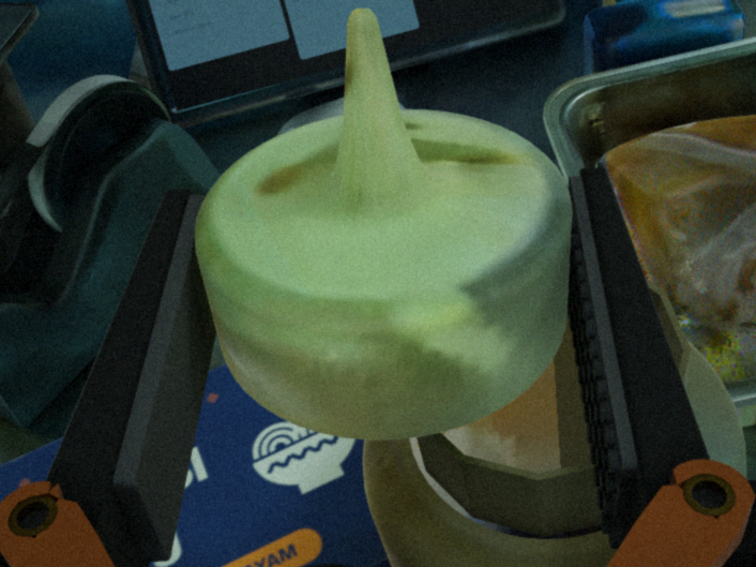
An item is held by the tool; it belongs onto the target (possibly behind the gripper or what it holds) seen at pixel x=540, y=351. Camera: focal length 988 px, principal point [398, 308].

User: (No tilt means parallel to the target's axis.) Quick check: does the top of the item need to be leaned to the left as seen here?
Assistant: Yes.

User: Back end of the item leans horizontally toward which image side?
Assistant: Right

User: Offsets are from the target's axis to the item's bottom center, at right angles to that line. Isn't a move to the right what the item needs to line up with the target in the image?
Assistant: Yes

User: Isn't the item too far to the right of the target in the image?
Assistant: No

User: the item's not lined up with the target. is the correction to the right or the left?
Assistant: to the right

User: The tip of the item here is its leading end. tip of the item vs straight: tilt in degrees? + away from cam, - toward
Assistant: -10°

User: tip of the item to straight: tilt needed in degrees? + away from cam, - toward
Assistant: +10°

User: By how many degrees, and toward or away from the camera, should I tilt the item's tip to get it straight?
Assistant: 10 degrees, away from the camera.
